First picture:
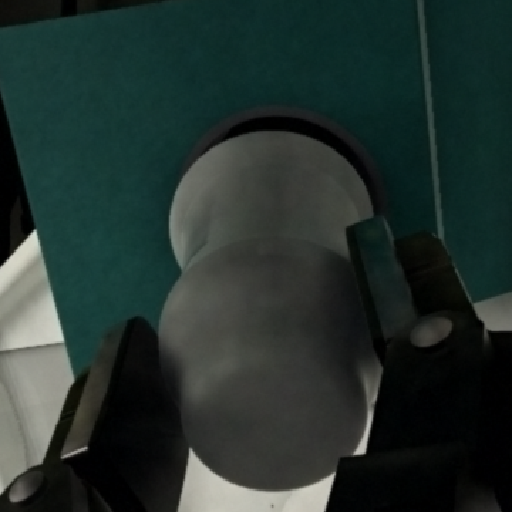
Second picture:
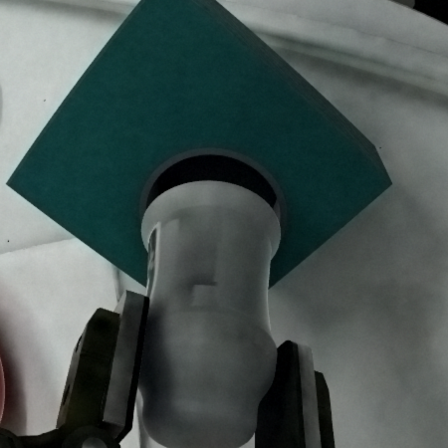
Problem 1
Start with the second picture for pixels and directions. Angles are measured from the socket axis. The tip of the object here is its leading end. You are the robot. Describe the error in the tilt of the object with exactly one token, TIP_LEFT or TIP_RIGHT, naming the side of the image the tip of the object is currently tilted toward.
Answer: TIP_LEFT
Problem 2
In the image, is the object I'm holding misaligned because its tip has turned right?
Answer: No
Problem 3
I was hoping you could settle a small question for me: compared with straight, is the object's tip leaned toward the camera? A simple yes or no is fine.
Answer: Yes
